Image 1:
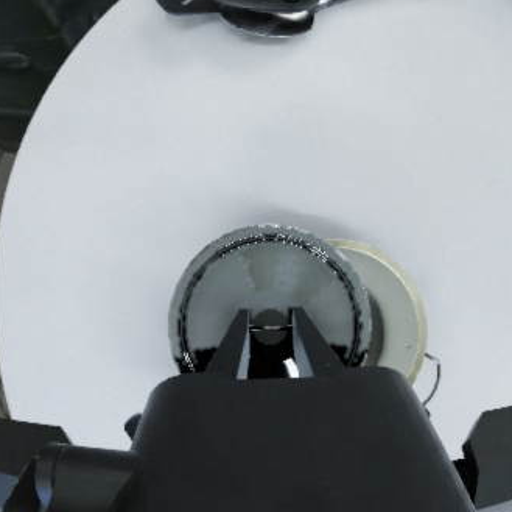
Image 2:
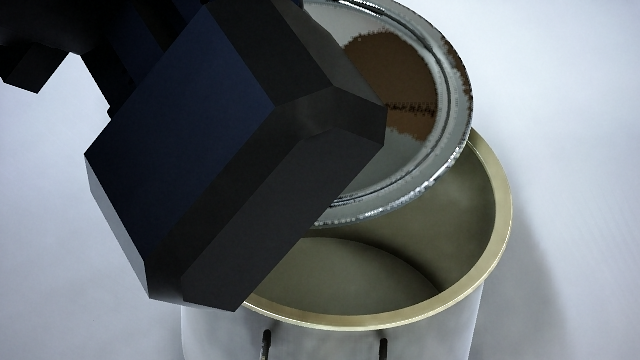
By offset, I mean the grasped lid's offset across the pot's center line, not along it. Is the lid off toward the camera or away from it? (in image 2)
away
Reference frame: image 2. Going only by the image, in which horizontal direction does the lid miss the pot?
Leftward
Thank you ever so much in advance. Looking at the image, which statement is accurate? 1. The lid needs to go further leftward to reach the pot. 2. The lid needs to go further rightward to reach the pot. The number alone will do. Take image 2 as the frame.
2
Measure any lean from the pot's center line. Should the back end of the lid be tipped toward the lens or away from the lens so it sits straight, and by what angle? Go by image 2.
Away from the lens, 3°
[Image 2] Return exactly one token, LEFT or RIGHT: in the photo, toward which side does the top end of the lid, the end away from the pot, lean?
LEFT
